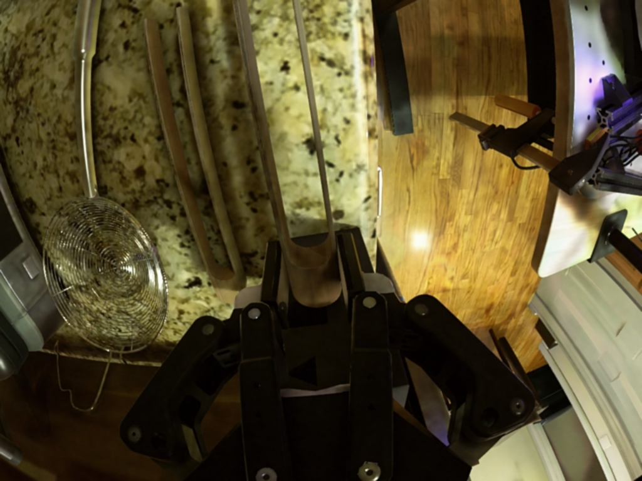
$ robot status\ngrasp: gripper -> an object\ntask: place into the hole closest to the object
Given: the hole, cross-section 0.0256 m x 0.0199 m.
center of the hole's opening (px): [303, 313]
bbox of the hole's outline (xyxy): [280, 297, 328, 329]
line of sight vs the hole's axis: 43.1°
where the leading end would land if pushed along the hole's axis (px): [321, 305]

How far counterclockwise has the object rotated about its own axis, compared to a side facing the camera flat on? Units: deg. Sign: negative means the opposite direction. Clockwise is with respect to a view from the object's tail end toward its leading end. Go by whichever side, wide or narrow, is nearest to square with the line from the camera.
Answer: -4.5

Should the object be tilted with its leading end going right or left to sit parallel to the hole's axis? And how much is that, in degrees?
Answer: right, 0.8°

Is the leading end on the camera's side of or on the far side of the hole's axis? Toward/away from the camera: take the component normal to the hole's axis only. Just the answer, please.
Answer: far side

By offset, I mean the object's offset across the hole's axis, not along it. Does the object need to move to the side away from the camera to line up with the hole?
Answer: No

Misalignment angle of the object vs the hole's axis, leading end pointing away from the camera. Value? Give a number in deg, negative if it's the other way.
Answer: -1.4

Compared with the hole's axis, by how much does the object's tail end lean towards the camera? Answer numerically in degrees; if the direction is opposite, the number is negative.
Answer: -1.4

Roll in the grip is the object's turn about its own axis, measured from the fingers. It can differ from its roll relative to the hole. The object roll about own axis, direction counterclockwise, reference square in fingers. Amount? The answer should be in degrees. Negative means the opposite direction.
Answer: 0.8
